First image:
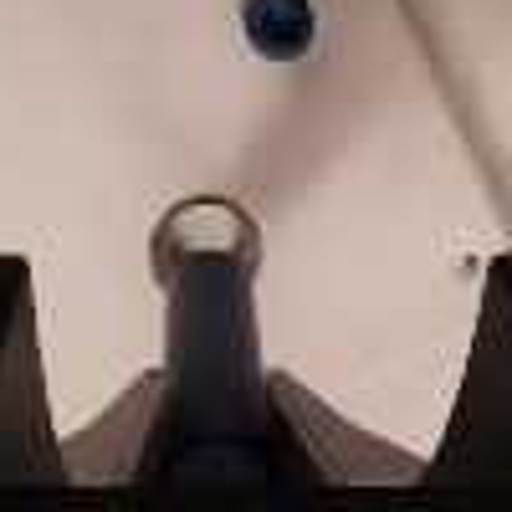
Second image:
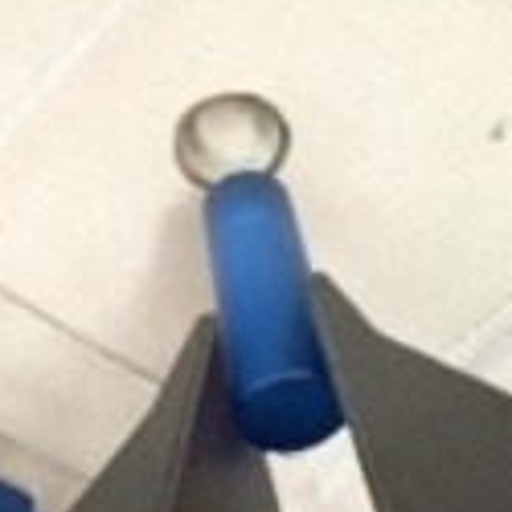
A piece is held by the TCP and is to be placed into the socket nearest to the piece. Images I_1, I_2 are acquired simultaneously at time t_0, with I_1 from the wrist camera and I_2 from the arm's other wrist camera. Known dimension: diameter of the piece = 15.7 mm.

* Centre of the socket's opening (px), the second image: x=230, y=143
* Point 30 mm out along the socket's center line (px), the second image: x=250, y=238
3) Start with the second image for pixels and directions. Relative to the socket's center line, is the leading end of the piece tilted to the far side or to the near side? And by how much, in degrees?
0 deg
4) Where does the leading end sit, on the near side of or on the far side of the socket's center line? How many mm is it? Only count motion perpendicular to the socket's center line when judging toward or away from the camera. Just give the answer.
Far side, 2 mm
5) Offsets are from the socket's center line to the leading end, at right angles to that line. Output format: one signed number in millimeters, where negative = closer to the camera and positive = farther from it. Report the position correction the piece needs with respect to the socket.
-2
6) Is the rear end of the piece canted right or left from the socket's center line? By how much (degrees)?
0 deg
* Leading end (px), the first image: x=209, y=294
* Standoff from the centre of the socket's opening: 19 mm
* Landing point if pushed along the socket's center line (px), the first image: x=207, y=244
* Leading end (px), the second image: x=246, y=207
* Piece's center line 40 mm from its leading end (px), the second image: x=281, y=368
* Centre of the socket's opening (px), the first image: x=207, y=254
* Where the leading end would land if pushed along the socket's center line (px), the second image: x=234, y=151
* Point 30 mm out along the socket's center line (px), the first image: x=211, y=341
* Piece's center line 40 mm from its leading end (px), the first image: x=215, y=452
